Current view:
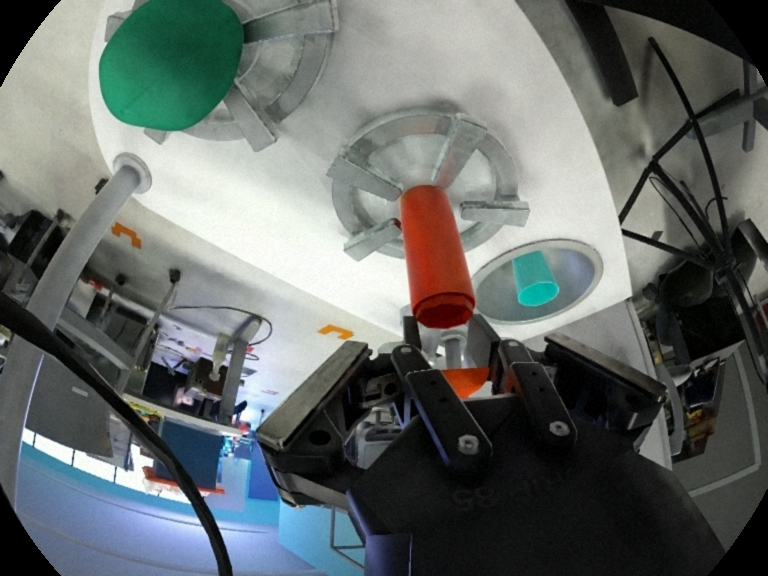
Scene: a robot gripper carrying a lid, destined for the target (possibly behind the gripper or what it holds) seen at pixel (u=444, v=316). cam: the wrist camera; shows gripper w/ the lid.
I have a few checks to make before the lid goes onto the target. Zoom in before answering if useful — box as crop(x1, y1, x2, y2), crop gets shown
crop(360, 270, 510, 420)
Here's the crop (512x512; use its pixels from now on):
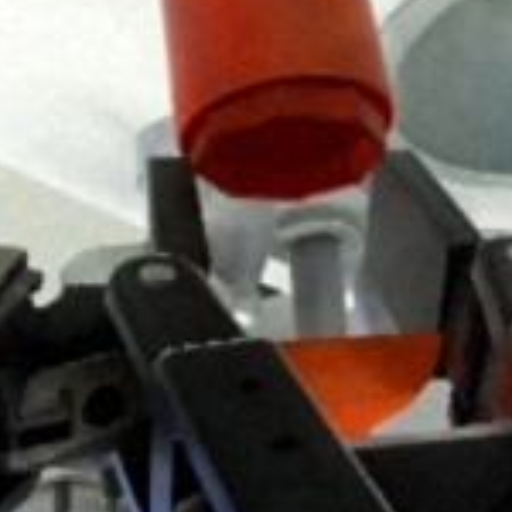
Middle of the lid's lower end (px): (314, 340)
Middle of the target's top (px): (289, 160)
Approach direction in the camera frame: [0.03, -0.83, 0.56]
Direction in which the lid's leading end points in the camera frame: [0.01, -0.95, 0.32]
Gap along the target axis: 28.4 mm
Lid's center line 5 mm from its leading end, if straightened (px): (316, 374)
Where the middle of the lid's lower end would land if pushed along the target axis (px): (301, 160)

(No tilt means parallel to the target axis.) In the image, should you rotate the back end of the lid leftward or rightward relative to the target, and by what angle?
Rightward, 2°

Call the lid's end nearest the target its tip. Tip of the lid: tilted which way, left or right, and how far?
2° to the right

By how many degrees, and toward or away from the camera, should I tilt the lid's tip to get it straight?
15 degrees, away from the camera.

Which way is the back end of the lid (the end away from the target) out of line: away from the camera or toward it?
Away from the camera
